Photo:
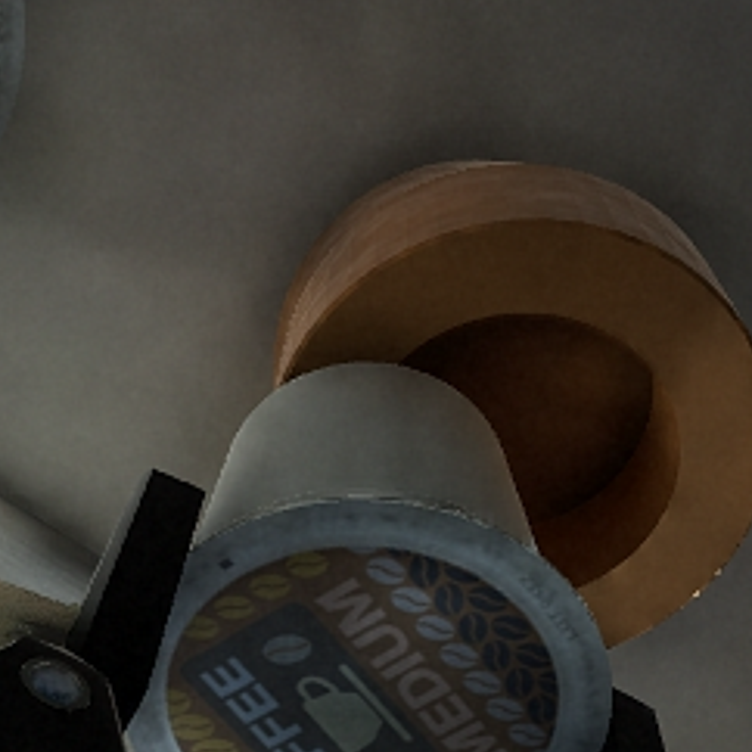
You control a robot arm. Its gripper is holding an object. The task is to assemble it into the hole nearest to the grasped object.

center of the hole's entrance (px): (513, 466)
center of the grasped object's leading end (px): (364, 486)
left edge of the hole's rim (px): (352, 477)
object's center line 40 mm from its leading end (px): (361, 679)
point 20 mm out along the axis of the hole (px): (526, 542)
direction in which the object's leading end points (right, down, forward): [0.11, -0.57, 0.82]
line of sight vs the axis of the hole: 27°
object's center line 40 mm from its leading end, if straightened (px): (356, 660)
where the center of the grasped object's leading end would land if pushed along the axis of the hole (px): (364, 482)

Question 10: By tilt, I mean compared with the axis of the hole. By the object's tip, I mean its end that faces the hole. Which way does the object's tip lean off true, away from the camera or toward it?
Toward

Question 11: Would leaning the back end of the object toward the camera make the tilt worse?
No

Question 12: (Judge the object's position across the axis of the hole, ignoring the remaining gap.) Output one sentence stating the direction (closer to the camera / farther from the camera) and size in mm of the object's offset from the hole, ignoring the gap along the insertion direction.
The object is 0.8 mm farther from the camera.

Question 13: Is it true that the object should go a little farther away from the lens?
No

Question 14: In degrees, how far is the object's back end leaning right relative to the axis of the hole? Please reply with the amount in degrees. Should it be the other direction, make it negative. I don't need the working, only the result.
0

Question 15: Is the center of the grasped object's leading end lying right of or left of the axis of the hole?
left

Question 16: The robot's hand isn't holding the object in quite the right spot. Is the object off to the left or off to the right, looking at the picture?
It's off to the left.
